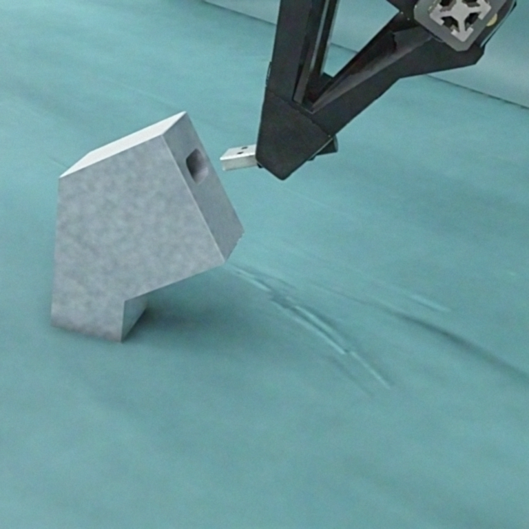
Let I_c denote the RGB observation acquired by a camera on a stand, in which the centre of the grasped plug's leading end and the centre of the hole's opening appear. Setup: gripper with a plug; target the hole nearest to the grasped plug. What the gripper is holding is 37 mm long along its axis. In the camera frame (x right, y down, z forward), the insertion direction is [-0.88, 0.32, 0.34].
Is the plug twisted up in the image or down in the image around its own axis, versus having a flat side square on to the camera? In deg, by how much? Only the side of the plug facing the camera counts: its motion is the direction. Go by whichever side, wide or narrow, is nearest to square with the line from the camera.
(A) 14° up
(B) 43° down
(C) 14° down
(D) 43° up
C

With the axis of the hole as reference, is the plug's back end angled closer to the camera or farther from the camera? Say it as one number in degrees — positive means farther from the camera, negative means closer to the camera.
2

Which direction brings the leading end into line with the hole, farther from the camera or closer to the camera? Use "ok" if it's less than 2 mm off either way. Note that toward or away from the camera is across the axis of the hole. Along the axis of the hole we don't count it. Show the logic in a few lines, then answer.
Leading end at (226, 159), hole at (197, 166)
Gap along the axis ≈ 13.9 mm
Pushed straight in, it lands at (190, 174)
Its miss has a component of 9.8 px closer to the camera
Scale that way ≈ 1.1 px/mm
Offset = 9.8 / 1.1 = 8.9 mm
Answer: Farther

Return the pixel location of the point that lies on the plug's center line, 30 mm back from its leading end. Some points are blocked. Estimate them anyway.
(314, 145)

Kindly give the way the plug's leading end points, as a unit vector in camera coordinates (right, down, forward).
[-0.95, 0.12, 0.28]

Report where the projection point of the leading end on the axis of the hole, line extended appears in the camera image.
(233, 152)

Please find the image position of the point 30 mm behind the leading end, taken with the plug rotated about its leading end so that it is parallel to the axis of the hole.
(308, 126)
